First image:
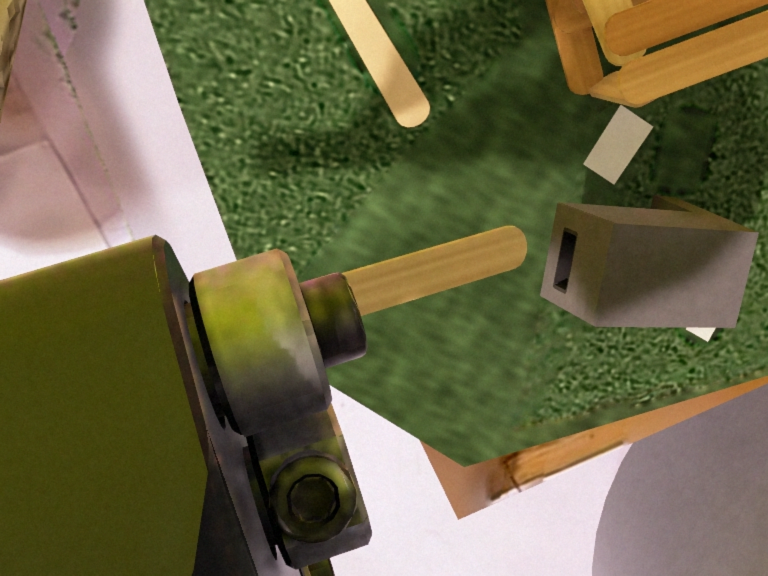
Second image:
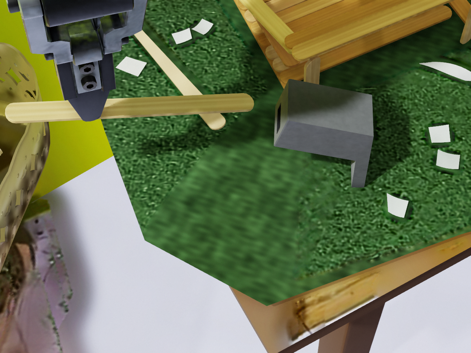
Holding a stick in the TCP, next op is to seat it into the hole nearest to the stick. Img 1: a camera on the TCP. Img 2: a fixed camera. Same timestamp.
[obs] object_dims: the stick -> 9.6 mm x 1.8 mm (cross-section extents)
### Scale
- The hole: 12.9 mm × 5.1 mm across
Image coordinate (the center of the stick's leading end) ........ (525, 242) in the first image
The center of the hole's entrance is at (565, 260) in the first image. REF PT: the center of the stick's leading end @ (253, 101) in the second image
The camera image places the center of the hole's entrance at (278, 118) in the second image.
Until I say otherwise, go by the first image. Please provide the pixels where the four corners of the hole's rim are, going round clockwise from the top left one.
(564, 230), (576, 235), (565, 290), (554, 284)

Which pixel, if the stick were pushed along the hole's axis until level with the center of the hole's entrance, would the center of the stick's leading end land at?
(575, 245)

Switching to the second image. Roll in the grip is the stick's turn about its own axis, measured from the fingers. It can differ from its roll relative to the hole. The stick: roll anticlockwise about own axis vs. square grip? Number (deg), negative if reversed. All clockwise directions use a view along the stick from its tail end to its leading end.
+0.2

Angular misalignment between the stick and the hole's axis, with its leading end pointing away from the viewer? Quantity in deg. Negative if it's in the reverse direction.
+12.1

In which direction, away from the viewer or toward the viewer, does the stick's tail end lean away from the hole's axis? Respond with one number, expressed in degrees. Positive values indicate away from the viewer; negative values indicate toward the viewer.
-12.1

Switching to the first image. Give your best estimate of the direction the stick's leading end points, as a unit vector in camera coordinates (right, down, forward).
[0.90, -0.27, 0.33]

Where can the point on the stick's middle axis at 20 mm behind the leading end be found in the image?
(445, 266)

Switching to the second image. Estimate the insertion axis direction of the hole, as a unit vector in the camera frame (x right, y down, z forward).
[0.97, 0.17, 0.17]

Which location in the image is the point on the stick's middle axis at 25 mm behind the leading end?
(201, 104)

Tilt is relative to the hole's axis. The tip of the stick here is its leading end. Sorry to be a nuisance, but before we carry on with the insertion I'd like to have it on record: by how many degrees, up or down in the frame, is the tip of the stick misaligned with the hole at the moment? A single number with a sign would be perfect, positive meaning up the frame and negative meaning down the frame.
+12.4°

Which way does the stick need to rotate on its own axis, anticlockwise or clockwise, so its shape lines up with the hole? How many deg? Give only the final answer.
Clockwise, 3.6°

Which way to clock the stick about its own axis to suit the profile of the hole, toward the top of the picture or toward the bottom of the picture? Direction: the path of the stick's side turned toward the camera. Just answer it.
Down

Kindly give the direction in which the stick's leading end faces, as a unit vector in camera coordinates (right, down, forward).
[0.94, -0.08, 0.34]

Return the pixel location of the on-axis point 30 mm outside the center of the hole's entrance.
(215, 106)

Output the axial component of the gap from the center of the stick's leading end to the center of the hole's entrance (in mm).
13 mm

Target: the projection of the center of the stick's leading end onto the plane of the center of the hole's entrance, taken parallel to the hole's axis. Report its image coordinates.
(280, 107)

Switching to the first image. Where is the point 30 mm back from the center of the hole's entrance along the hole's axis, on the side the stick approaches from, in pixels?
(448, 255)

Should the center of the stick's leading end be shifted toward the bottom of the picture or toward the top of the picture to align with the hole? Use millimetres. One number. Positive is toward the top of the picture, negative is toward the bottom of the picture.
-4
